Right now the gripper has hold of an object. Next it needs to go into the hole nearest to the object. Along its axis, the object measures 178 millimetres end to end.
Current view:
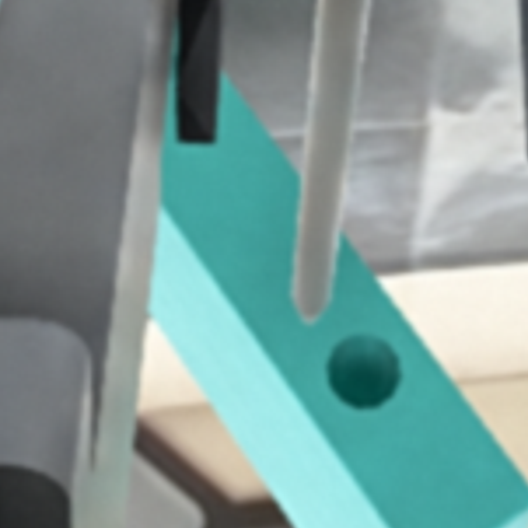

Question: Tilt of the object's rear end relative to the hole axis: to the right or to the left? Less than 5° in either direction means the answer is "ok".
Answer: ok

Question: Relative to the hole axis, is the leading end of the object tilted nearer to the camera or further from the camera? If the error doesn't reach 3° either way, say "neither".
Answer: neither

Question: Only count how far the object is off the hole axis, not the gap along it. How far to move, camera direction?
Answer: 2 mm away from the camera.

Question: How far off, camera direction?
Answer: 2 mm too close to the camera.
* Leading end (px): (308, 318)
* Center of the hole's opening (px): (363, 371)
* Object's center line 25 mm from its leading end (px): (317, 242)
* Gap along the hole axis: 23 mm
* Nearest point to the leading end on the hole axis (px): (372, 310)
